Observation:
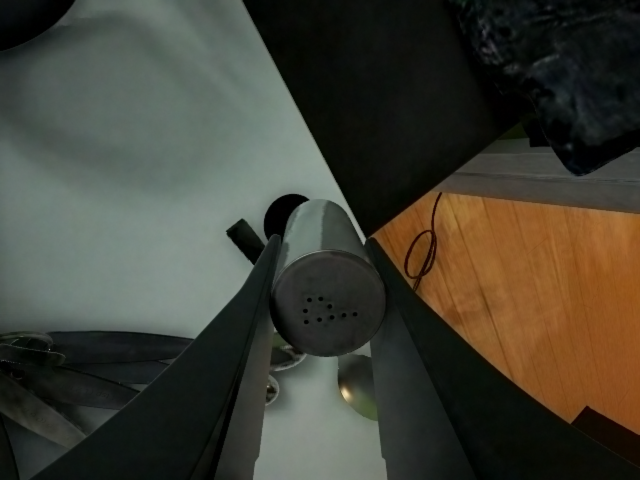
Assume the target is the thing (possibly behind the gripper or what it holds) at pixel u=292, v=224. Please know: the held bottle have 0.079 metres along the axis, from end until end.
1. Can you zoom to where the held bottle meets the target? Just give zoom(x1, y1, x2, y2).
zoom(220, 90, 580, 450)
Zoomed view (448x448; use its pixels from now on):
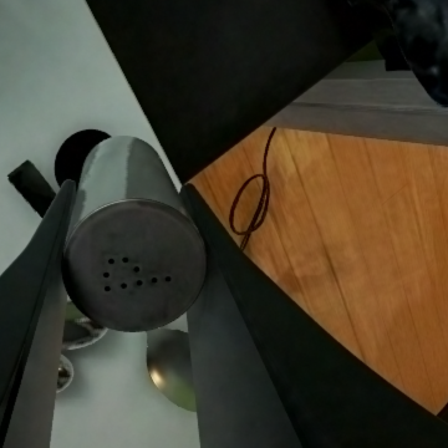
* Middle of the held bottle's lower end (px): [123, 176]
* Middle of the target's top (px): [90, 166]
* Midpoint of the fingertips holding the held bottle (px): [124, 188]
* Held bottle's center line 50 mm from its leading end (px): [129, 222]
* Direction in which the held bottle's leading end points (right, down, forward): [-0.03, -0.28, 0.96]
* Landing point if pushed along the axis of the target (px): [94, 165]
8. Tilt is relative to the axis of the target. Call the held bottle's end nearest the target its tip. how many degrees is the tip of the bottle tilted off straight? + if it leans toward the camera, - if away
-22°
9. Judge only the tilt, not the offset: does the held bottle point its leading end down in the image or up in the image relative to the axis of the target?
Up
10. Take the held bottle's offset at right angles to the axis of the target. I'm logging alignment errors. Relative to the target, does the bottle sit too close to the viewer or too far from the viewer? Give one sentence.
It sits too far from the viewer.
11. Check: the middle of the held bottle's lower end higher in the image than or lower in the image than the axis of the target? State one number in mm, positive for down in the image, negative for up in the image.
-1.1
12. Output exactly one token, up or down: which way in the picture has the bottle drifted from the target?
up
